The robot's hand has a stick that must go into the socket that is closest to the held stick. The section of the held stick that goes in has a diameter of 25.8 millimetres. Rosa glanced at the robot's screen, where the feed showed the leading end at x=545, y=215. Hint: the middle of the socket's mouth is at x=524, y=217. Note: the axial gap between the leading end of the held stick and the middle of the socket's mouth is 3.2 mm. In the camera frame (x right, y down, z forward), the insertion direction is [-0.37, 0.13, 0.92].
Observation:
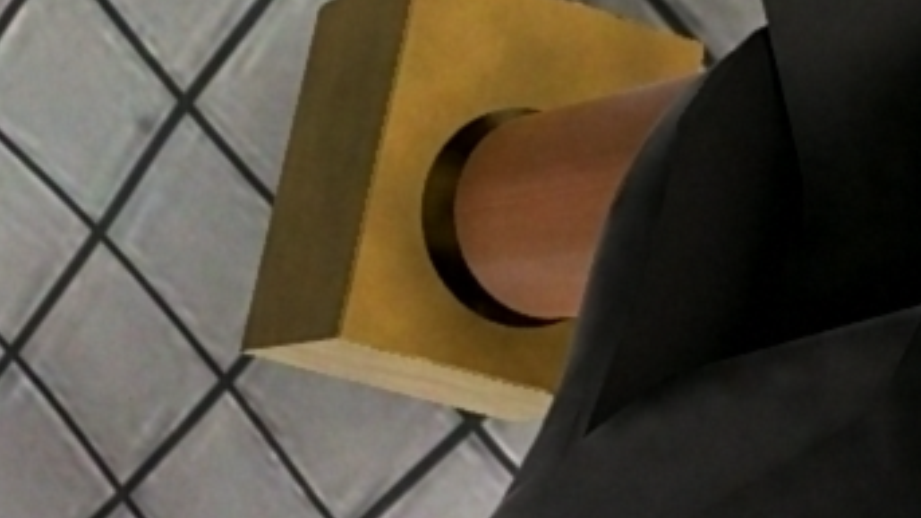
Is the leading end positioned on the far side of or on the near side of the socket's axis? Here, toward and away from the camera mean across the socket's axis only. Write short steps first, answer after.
Leading end at x=545, y=215, socket at x=524, y=217
Gap along the axis ≈ 3.2 mm
Pushed straight in, it lands at x=535, y=218
Its miss has a component of 10.7 px to the far side
Scale that way ≈ 7.16 px/mm
Offset = 10.7 / 7.16 = 1.5 mm
So: Far side
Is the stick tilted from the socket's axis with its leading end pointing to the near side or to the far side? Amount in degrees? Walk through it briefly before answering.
Leading end at x=545, y=215
10 mm back along its center line: x=582, y=209
If it were straight, that would be at x=579, y=208
The difference has a component of 3.1 px to the far side
At about 7.38 px/mm, that's 3.1 / 7.38 = 0.4 mm
Its tail end leans asin(0.4 / 10) = 2° that way, so its leading end points to the near side
So: Near side, 2°
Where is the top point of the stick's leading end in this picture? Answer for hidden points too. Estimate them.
x=523, y=115
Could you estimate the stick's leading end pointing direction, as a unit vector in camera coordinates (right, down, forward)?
[-0.41, 0.11, 0.90]
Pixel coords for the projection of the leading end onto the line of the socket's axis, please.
x=534, y=215
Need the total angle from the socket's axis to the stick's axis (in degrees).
3°
